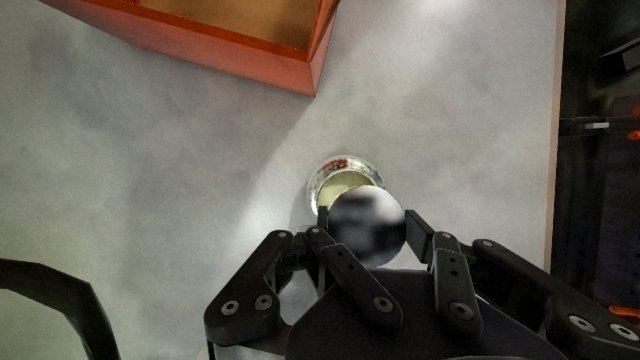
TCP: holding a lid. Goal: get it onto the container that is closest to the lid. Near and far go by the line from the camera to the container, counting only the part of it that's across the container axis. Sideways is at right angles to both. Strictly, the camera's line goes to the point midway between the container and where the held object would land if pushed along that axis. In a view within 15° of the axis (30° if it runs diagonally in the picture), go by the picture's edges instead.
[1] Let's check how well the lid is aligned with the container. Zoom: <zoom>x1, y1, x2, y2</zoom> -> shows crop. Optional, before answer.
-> <zoom>250, 120, 410, 280</zoom>
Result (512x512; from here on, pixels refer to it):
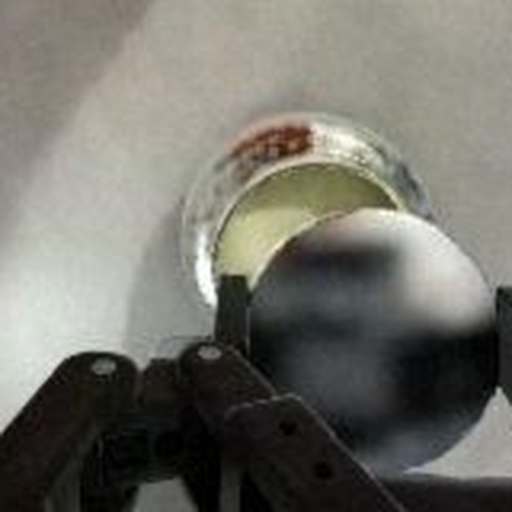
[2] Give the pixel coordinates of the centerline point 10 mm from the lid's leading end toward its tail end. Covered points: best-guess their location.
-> [370, 338]
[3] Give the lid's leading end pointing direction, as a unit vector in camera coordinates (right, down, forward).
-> [0.02, 0.07, 1.00]
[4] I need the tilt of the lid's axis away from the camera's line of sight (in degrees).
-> 13°
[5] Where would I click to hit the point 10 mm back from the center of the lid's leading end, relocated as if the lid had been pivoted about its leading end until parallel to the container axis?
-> [370, 348]
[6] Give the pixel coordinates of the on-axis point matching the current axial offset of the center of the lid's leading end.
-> [325, 282]
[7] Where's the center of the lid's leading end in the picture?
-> [362, 332]
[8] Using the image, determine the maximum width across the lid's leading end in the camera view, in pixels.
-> 251 px
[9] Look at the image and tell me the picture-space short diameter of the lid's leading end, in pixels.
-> 244 px
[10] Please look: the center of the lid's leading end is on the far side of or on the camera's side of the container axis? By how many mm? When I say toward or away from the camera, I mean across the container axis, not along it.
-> far side, 16.3 mm
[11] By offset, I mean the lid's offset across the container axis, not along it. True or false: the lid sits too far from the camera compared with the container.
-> True
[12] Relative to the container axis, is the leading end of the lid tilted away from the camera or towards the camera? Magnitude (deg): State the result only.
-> away, 13°
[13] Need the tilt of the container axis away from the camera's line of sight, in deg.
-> 18°
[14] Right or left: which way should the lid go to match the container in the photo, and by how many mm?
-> Left, 2.9 mm
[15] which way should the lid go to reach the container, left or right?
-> left
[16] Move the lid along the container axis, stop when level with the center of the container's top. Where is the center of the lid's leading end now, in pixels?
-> [354, 316]
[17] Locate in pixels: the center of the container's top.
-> [319, 269]
